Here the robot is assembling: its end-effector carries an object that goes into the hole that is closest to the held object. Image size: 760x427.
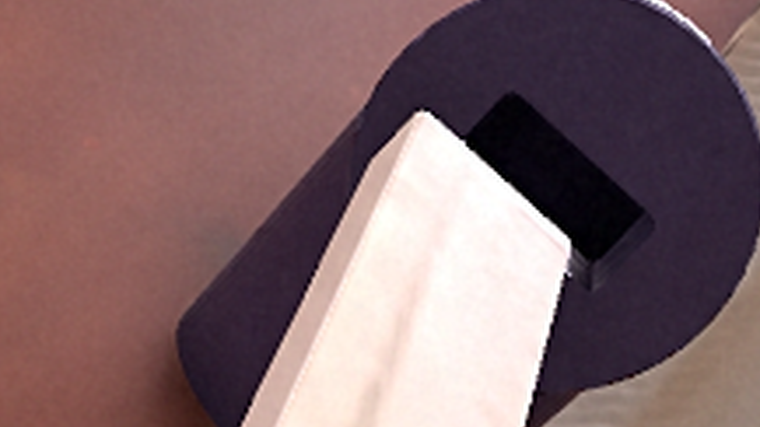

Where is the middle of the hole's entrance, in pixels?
(551,191)
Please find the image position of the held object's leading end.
(470,202)
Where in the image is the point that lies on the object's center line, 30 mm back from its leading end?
(419,339)
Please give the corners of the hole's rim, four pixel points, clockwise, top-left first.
(511,86), (662,225), (592,295), (443,158)
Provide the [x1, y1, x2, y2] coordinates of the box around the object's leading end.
[365, 102, 577, 300]
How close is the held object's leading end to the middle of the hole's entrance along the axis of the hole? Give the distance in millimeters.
Unclear when looking along the axis: about 13 to 37 mm. A side view would help.
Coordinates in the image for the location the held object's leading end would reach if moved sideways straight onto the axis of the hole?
(544,220)
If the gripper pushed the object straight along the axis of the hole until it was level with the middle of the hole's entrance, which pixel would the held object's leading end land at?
(484,175)
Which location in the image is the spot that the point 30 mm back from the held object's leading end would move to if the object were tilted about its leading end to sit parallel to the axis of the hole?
(447,247)
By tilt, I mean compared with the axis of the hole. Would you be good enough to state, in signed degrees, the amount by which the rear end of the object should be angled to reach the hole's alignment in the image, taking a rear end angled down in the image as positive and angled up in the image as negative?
-12°
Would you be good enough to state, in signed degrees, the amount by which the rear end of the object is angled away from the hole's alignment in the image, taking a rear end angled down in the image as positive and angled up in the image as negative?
+12°
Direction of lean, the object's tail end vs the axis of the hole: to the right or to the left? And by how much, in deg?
left, 3°
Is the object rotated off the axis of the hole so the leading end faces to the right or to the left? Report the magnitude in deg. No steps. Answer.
right, 3°
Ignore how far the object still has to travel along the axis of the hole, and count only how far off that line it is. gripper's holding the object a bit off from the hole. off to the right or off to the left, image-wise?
to the left
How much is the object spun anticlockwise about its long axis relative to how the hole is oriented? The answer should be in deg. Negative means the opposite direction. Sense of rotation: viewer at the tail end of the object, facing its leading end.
-1
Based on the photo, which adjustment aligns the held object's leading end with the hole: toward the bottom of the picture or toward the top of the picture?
down
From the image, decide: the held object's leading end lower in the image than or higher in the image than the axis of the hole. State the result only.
higher
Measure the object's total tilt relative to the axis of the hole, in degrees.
12°
